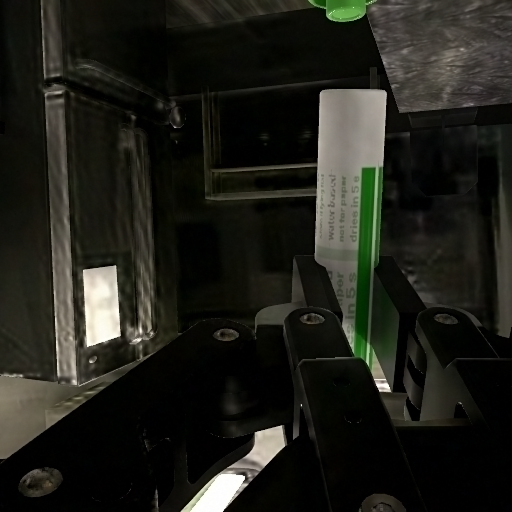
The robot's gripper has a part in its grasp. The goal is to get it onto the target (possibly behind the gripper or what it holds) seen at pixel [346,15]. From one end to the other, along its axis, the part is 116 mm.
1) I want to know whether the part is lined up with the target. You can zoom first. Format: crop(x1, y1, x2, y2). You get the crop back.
crop(190, 0, 480, 290)
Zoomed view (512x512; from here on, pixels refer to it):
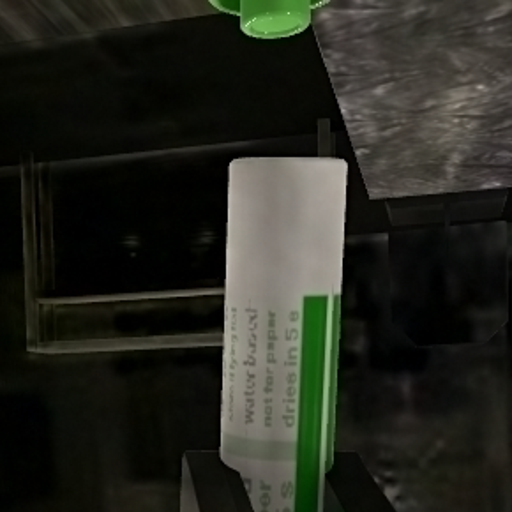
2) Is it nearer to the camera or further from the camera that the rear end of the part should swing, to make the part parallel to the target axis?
nearer
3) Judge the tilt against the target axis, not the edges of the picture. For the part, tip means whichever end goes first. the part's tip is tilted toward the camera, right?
yes
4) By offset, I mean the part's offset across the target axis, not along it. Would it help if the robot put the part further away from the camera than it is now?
No
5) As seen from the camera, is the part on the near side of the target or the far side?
far
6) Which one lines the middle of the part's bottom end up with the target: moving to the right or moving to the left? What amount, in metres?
0.0012 m left
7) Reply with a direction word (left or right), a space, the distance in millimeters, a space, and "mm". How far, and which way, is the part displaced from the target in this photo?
right 1.2 mm
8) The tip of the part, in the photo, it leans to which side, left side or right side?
right
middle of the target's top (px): [275, 27]
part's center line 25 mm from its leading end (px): [281, 331]
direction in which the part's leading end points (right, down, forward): [0.01, -0.98, -0.22]
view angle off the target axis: 71 deg
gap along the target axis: 0.0168 m
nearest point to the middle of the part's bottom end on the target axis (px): [279, 149]
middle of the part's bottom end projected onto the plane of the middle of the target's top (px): [284, 42]
